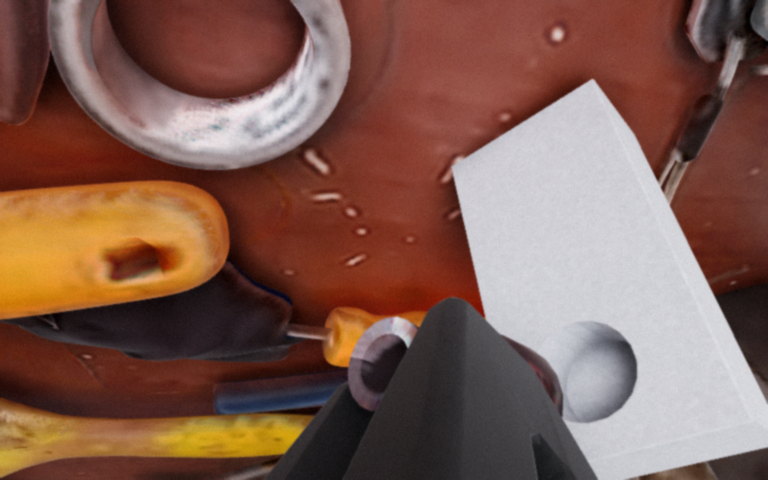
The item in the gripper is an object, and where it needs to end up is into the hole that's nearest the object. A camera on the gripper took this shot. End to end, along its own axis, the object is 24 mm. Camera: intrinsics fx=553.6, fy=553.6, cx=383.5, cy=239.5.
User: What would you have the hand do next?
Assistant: Move the object 9.2 mm up in the image and 7.2 mm away from the camera. Then slide it straight in.
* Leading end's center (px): [507, 406]
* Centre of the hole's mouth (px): [581, 370]
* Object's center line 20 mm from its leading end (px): [414, 371]
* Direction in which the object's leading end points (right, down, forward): [0.64, 0.38, 0.66]
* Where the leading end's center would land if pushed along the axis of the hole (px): [602, 437]
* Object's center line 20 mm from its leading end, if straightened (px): [410, 374]
